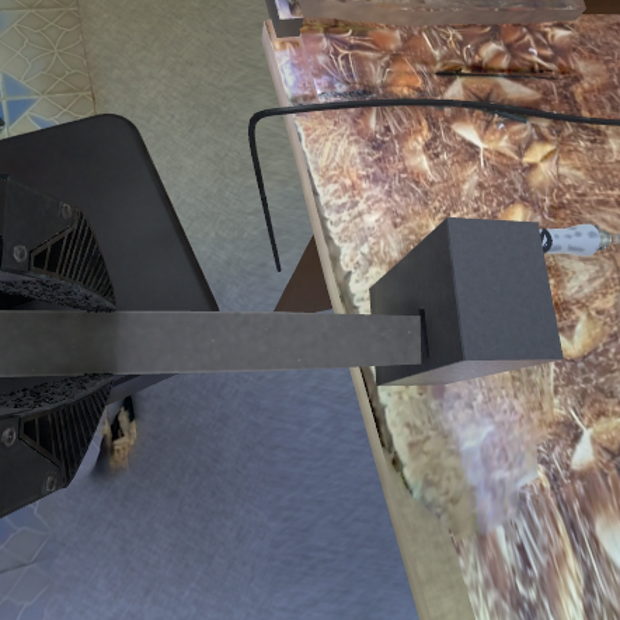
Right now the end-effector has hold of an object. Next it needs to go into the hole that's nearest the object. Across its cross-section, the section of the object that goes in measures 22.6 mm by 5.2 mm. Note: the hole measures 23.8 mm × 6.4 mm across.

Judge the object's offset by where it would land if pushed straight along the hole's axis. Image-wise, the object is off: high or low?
Low
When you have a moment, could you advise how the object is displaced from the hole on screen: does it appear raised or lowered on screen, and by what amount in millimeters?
Lowered, 3.3 mm
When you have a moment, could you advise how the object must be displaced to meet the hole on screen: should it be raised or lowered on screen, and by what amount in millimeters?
Raised, 3.3 mm
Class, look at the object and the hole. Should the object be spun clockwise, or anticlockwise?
anticlockwise
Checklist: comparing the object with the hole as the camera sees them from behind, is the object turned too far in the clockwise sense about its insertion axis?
Yes
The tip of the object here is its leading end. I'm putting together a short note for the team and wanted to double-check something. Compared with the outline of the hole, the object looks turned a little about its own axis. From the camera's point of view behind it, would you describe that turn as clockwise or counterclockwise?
Clockwise
